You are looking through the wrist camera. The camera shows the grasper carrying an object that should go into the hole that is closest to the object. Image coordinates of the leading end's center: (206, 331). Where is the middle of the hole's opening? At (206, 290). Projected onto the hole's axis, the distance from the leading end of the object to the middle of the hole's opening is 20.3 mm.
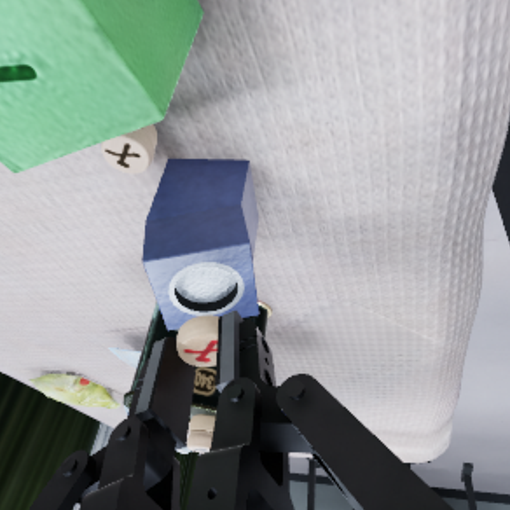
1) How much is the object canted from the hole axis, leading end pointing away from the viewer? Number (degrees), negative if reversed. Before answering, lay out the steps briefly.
Leading end at (206, 331)
10 mm back along its center line: (207, 351)
If it were straight, that would be at (207, 351)
The difference has a component of 0.8 px away from the viewer
At about 1.53 px/mm, that's 0.8 / 1.53 = 0.5 mm
Its tail end leans asin(0.5 / 10) = 3° that way, so its leading end points toward the viewer
Answer: -3

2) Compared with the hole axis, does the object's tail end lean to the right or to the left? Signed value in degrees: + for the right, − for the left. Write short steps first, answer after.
Leading end at (206, 331)
10 mm back along its center line: (207, 351)
If it were straight, that would be at (207, 351)
The difference has a component of 0.1 px to the left
At about 2.52 px/mm, that's 0.1 / 2.52 = 0.0 mm
Its tail end leans asin(0.0 / 10) = 0° that way
Answer: 0
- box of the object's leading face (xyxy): [177, 313, 234, 347]
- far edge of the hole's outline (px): (208, 311)
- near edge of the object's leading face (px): (204, 313)
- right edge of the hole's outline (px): (238, 287)
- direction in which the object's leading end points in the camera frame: [-0.11, -0.68, 0.73]
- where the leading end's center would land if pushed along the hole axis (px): (203, 296)
